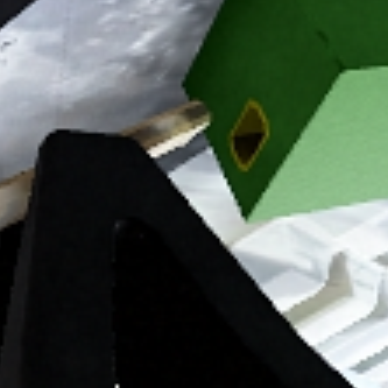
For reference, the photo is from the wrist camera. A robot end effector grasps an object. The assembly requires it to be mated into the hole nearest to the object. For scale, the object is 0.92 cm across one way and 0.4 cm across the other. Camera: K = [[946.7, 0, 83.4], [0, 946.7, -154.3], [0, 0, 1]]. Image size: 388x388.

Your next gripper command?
Swing the object's rear end 11 degrees toward the top of the picture and 20 degrees to the far side, pivoting on its leading end. Turn it 10 degrees counterclockwise, as seen from its rear end. Shift the object 3 mm toward the bottom of the picture and 6 mm to the far side. Then guide it straight in.
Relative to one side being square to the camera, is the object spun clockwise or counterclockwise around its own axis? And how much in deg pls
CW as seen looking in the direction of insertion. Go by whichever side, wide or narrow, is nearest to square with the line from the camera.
Hard to tell from this view: somewhere between 8 degrees clockwise and 20 degrees counterclockwise. A closer look or another angle would help.
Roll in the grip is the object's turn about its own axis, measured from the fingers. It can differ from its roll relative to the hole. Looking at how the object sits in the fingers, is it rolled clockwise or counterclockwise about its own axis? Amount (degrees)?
Unclear from this view: somewhere between 13 degrees clockwise and 15 degrees counterclockwise. I'd look again from closer, or from another side.
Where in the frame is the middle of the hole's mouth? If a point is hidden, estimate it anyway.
(248, 135)
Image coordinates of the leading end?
(190, 121)
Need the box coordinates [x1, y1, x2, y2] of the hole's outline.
[232, 106, 264, 165]
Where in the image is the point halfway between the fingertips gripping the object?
(71, 155)
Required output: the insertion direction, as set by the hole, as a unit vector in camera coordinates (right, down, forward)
[0.92, 0.00, 0.39]
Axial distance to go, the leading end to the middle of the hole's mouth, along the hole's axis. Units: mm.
14 mm
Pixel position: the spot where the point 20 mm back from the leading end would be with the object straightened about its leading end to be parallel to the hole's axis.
(75, 136)
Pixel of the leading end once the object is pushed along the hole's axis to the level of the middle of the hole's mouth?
(262, 112)
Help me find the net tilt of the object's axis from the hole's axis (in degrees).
23
